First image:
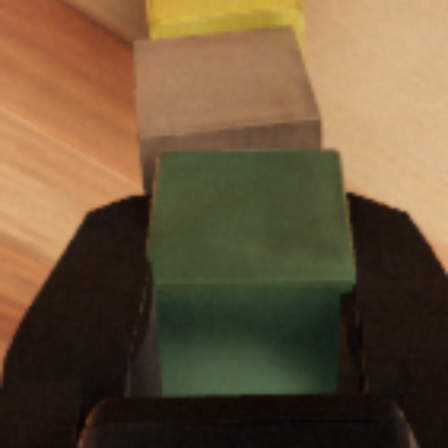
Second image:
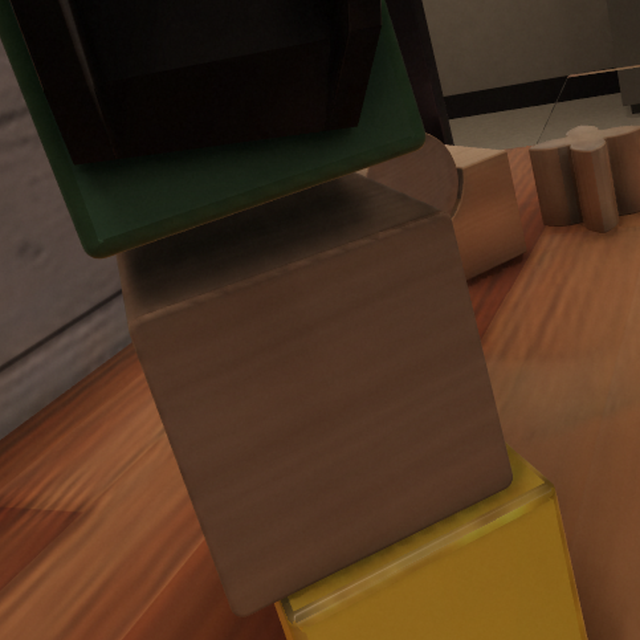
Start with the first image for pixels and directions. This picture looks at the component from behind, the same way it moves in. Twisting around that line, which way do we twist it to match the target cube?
Counterclockwise.
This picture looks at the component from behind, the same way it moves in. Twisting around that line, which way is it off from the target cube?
Clockwise.
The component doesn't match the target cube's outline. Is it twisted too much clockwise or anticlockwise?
clockwise
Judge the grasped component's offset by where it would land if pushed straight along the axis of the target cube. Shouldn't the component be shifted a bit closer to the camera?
Yes
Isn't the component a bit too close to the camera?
No
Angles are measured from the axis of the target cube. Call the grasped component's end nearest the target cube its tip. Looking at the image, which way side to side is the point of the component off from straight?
Right
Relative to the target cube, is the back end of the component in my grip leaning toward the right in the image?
No
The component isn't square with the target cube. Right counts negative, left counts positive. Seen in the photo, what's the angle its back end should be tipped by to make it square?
-7°
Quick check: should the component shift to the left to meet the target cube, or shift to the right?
It should shift to the left.
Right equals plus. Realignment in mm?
-1.9 mm
